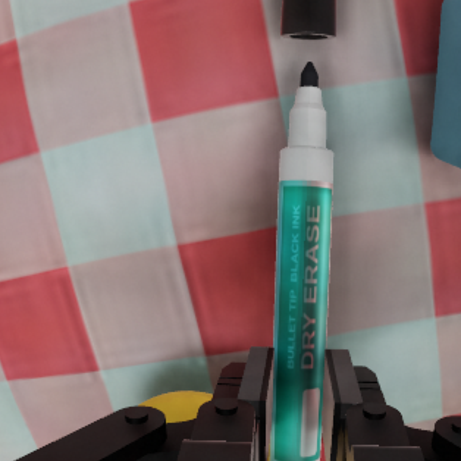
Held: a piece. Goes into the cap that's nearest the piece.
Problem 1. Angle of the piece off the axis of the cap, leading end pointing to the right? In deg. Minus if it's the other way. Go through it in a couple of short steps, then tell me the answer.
Leading end at [309, 62]
50 mm back along its center line: [303, 235]
If it were straight, that would be at [305, 230]
The difference has a component of 1.2 px to the left
At about 3.46 px/mm, that's 1.2 / 3.46 = 0.3 mm
Its back end leans asin(0.3 / 50) = 0° that way
Answer: 0
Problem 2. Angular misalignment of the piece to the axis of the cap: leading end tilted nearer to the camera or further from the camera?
further
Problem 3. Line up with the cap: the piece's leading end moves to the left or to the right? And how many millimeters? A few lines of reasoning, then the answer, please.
Leading end at [309, 62], cap at [308, 36]
Gap along the axis ≈ 7.8 mm
Pushed straight in, it lands at [310, 35]
Its miss has a component of 2.0 px to the right
Scale that way ≈ 3.5 px/mm
Offset = 2.0 / 3.5 = 0.6 mm
Answer: left, 0.6 mm
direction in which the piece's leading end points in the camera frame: [0.04, -0.99, -0.11]
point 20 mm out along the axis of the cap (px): [306, 103]
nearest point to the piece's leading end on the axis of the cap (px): [307, 62]
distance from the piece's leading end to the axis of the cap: 2.6 mm
